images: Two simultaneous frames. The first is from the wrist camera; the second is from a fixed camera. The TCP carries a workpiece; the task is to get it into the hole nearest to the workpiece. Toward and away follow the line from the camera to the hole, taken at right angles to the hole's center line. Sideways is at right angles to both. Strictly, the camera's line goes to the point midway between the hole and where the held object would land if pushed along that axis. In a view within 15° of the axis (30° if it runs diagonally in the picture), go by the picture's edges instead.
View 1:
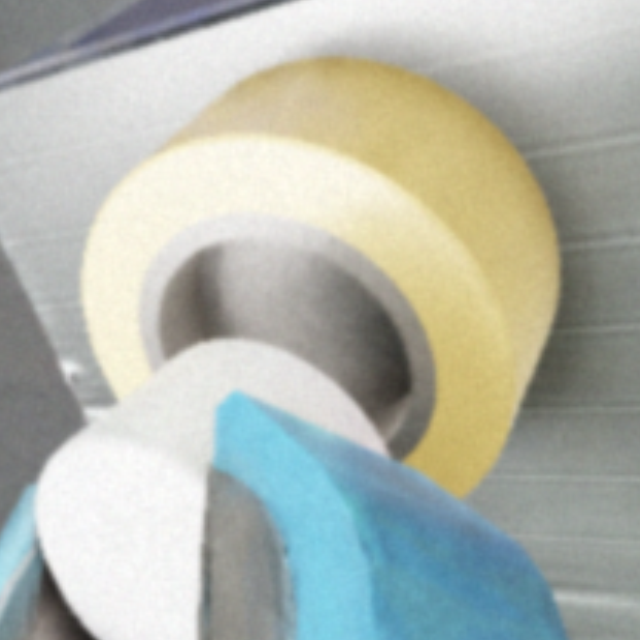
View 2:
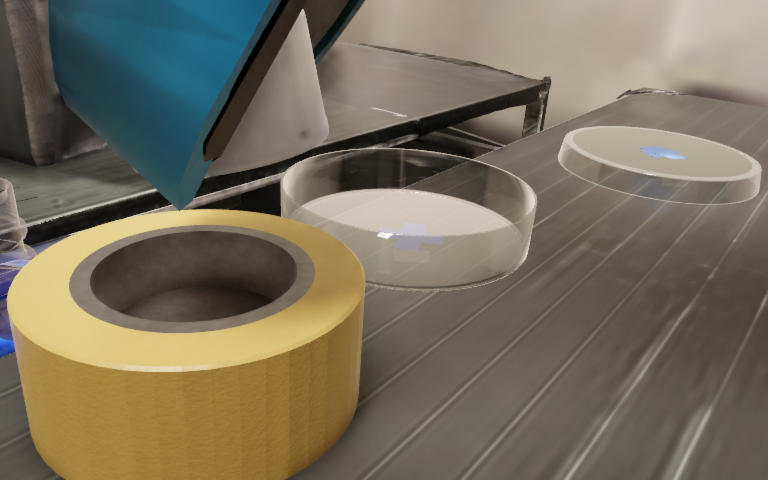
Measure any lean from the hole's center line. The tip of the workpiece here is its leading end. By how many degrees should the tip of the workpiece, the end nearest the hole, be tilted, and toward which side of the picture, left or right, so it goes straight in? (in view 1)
11° to the left
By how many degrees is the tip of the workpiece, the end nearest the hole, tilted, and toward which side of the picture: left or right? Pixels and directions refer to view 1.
11° to the right
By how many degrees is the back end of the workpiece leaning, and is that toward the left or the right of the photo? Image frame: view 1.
11°, toward the left.
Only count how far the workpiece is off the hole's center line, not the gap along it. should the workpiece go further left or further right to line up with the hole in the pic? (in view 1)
further left
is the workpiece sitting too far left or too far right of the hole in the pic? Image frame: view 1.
too far right
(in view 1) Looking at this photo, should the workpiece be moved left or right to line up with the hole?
It should be moved left.
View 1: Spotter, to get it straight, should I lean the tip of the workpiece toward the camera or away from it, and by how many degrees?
Toward the camera, 2°
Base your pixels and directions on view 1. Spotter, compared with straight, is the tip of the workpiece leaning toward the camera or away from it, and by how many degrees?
Away from the camera, 2°
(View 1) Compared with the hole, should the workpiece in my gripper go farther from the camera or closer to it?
It should go farther from the camera.
